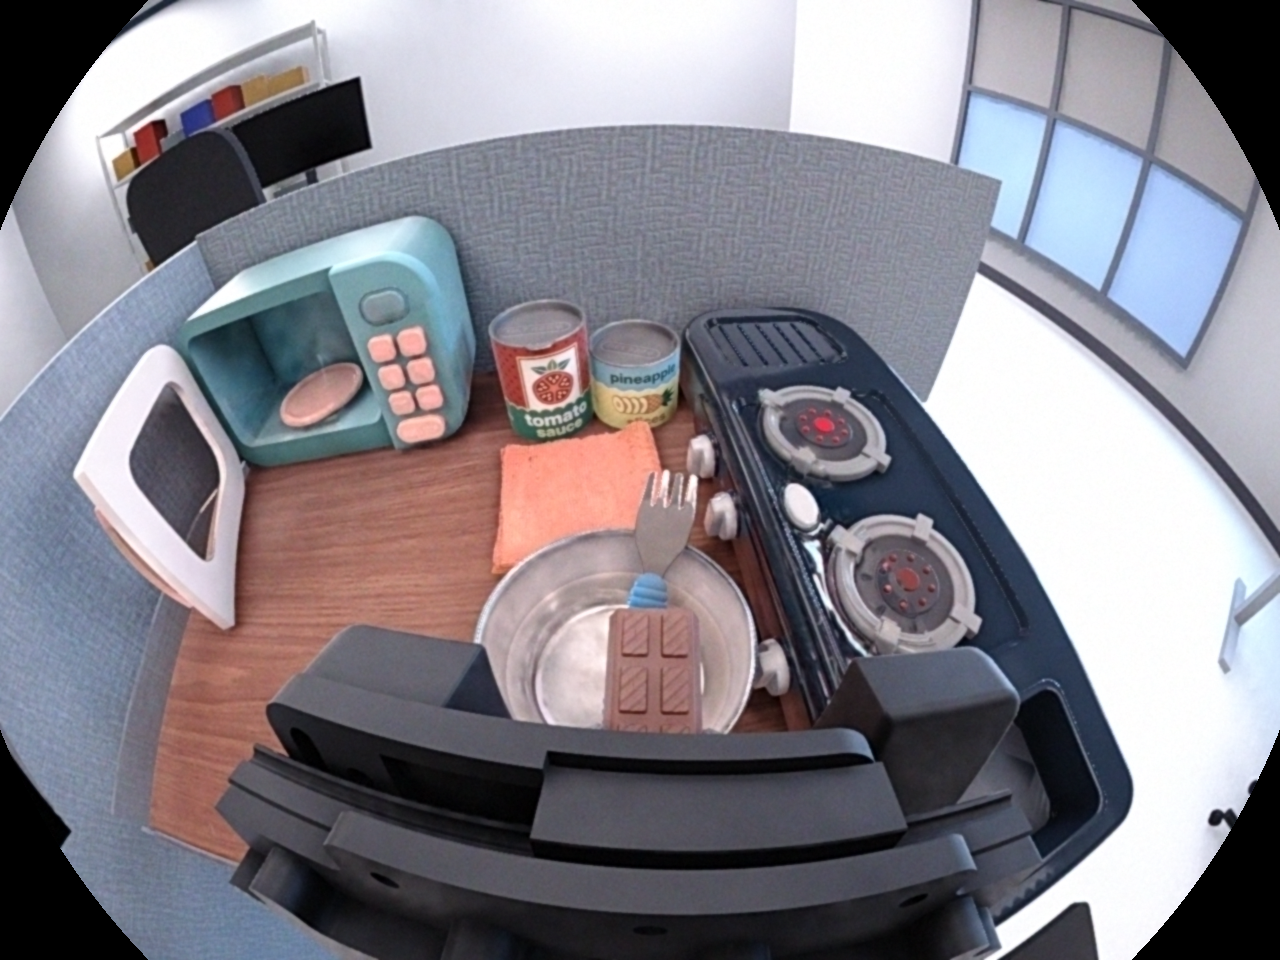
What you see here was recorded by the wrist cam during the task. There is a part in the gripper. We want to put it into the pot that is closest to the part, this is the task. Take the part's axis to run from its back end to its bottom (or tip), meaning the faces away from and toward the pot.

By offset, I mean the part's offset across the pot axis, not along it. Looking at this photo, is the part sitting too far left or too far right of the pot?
It's sitting too far right.
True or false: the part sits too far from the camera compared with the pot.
False
